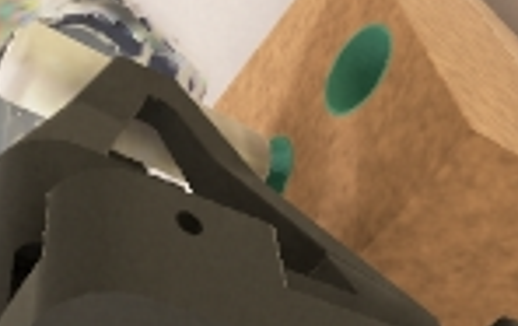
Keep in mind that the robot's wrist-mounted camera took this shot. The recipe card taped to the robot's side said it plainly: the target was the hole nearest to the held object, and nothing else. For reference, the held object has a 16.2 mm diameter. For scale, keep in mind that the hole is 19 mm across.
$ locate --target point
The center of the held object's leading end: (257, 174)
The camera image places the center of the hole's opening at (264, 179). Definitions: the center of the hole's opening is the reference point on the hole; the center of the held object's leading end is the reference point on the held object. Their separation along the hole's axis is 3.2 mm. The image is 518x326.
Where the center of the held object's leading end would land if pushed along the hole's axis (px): (269, 179)
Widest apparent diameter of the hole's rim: 89 px
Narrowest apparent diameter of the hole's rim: 40 px
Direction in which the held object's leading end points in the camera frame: [0.86, 0.44, 0.26]
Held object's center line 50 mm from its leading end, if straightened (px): (46, 71)

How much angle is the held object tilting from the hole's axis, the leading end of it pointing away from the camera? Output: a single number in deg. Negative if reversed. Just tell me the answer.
-4

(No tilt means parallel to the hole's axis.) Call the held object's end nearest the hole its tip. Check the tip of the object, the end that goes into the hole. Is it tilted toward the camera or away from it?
Toward the camera
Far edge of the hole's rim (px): (246, 171)

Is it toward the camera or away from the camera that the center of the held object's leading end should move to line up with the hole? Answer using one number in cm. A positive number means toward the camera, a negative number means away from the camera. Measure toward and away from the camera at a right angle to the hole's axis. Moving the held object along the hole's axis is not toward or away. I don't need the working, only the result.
-0.21
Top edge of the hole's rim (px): (282, 139)
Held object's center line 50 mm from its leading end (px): (43, 70)
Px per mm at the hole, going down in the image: 4.7
